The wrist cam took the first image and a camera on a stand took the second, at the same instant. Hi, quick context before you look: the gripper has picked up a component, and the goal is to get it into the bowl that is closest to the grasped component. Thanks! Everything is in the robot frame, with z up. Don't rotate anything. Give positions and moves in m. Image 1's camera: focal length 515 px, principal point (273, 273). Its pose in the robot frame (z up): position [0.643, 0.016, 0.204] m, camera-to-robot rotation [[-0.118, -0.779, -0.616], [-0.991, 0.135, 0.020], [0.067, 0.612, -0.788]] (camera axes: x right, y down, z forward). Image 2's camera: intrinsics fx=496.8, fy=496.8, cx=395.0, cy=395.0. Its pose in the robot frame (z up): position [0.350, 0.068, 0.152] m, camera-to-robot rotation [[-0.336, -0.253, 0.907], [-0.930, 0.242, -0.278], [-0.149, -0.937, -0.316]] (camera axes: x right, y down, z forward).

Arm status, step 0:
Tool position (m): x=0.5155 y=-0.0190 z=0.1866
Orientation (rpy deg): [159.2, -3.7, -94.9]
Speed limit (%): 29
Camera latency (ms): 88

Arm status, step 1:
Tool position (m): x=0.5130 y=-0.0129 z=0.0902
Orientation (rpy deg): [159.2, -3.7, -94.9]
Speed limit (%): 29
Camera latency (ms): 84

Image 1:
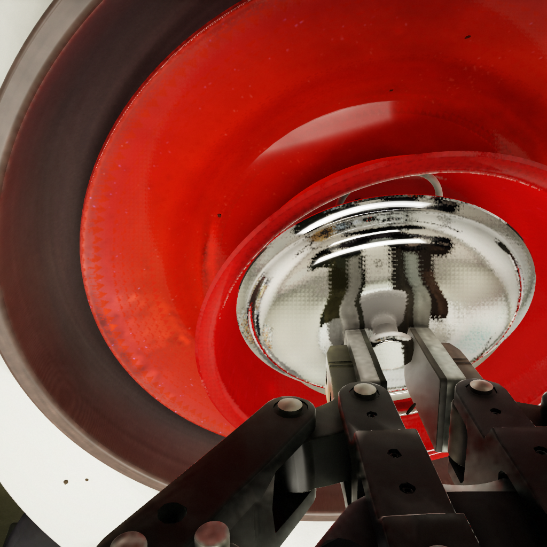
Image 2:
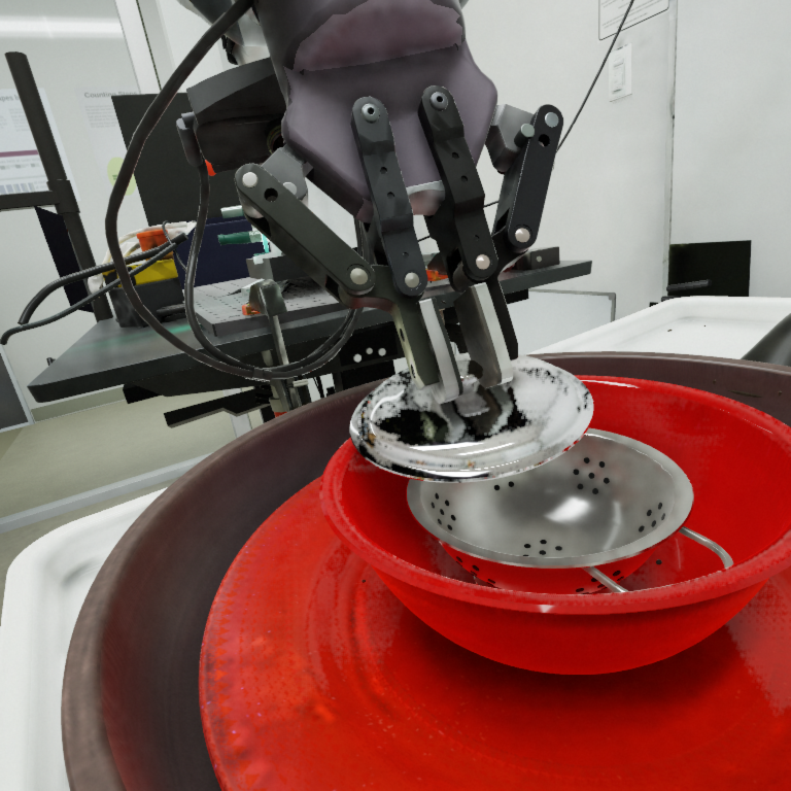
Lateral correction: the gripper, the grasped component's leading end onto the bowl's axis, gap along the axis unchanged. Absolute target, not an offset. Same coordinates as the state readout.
x=0.4820 y=-0.0259 z=0.0902

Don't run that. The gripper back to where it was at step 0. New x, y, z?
x=0.5155 y=-0.0190 z=0.1866
